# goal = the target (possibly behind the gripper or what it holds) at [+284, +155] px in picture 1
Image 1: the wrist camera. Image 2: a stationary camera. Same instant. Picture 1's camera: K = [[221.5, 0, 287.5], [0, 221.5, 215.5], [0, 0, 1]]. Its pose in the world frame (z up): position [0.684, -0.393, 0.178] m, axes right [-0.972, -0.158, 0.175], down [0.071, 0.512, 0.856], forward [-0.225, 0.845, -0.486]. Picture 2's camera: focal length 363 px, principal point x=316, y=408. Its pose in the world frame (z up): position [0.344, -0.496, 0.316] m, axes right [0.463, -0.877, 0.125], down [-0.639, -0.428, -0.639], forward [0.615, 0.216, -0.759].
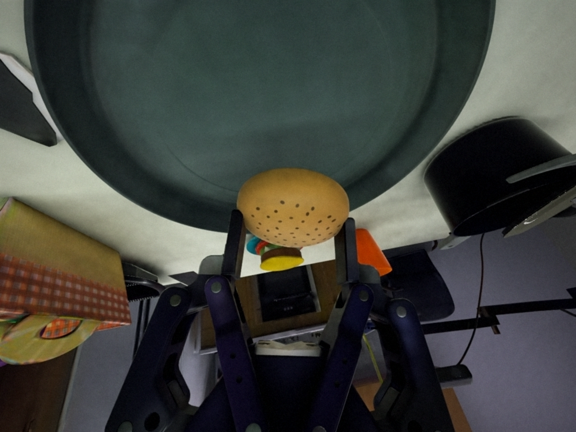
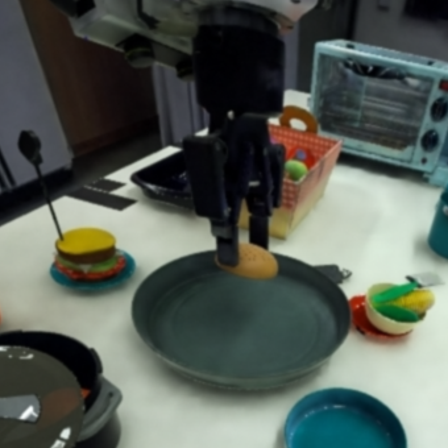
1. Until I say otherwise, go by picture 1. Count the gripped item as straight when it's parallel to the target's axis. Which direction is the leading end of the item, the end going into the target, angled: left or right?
right
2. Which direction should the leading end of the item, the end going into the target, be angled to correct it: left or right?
left
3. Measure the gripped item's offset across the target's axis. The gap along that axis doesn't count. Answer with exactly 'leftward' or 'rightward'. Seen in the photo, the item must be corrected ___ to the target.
rightward
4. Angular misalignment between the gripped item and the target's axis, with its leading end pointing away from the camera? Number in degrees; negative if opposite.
6
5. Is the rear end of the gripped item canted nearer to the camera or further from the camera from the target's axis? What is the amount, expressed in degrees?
Nearer, 6°
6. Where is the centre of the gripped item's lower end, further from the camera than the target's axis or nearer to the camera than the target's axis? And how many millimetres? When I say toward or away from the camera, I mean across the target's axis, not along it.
Further, 0.9 mm
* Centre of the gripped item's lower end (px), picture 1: x=292, y=205
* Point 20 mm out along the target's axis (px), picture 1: x=289, y=177
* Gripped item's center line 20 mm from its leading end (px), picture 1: x=290, y=233
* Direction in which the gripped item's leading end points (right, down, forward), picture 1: [0.08, -0.83, 0.56]
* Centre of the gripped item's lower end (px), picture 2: x=246, y=267
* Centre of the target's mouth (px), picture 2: x=247, y=301
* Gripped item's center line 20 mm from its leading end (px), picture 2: x=249, y=248
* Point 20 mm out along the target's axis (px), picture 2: x=247, y=285
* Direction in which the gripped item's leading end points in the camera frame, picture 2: [-0.27, 0.77, 0.58]
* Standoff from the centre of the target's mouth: 41.6 mm
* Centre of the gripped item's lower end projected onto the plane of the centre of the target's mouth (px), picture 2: x=247, y=300
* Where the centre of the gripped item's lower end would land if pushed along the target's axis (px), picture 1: x=282, y=157
